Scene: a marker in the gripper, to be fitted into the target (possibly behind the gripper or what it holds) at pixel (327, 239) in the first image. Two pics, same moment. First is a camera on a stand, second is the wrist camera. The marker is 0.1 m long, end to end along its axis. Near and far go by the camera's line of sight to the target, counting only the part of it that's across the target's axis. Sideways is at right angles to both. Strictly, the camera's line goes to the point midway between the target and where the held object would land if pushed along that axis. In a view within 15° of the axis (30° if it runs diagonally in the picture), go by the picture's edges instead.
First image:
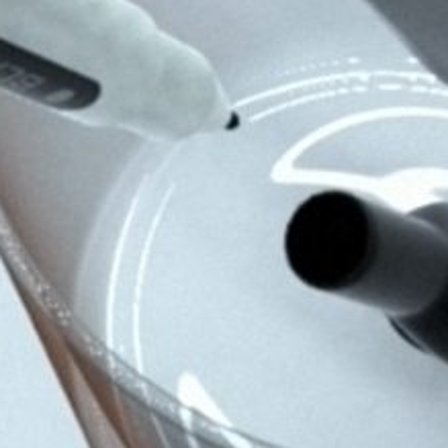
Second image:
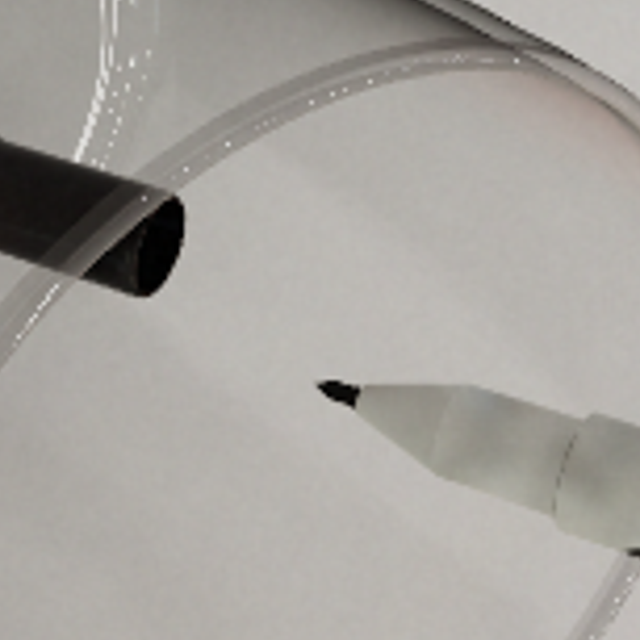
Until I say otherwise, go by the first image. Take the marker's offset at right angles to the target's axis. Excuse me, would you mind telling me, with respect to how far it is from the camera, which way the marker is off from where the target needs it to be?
Too far from the camera
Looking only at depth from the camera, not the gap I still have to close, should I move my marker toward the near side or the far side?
Toward the near side.
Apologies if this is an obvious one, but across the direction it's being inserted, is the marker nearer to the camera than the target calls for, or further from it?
further
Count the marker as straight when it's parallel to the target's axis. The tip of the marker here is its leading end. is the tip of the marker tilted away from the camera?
yes
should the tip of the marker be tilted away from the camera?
no
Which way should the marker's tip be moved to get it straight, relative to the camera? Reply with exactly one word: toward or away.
toward
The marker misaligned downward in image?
No
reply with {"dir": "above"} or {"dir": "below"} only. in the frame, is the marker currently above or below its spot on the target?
{"dir": "above"}
